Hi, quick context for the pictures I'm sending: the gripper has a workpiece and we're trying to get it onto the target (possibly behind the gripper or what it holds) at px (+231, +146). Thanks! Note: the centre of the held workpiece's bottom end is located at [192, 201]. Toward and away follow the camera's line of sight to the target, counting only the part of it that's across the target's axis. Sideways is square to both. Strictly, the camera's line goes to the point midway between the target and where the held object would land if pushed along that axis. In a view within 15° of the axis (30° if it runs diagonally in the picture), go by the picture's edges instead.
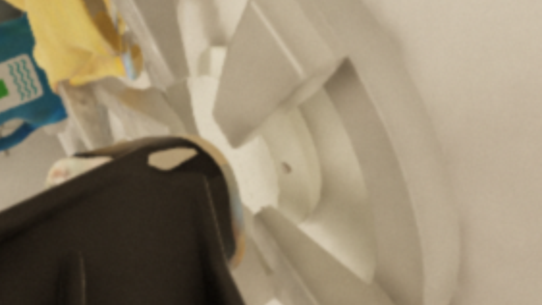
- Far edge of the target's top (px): [210, 159]
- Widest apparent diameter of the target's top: 155 px
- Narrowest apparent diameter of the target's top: 55 px
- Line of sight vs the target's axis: 69°
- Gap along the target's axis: 25.2 mm
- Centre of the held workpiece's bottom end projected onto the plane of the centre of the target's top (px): [283, 149]
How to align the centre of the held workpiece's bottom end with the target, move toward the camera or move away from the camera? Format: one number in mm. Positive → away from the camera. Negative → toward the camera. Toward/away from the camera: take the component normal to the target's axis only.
29.1
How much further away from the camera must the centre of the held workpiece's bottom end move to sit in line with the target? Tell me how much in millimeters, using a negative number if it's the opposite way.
29.1
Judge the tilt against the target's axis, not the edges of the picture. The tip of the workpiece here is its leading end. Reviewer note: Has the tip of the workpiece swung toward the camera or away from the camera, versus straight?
The tip has swung 28° away from the camera.
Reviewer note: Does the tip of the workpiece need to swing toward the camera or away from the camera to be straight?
The tip needs to swing 28° toward the camera.
